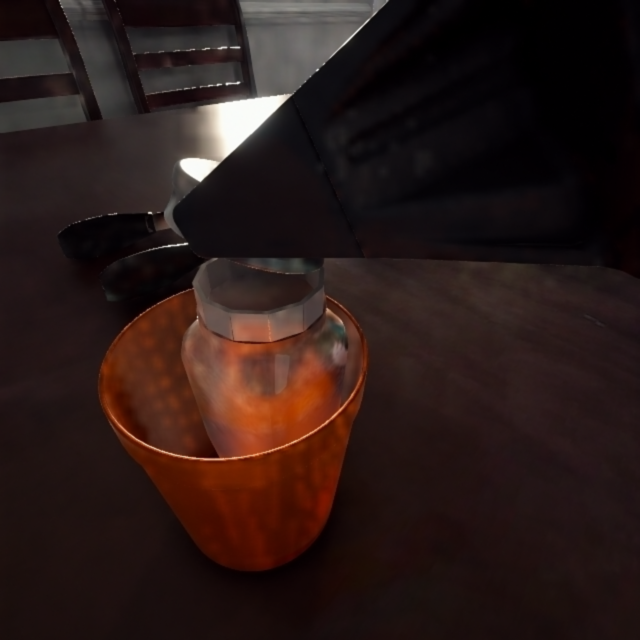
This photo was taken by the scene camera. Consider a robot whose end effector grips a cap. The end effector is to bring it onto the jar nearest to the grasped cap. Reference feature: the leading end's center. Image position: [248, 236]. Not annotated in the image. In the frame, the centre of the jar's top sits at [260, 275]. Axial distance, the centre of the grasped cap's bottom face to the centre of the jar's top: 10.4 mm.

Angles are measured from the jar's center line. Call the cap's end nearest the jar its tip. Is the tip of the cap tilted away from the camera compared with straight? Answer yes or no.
no
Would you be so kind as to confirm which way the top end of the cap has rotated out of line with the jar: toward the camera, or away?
Away
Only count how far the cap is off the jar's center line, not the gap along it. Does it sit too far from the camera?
Yes.
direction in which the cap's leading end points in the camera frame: [-0.34, 0.84, 0.43]
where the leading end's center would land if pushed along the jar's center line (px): [251, 270]
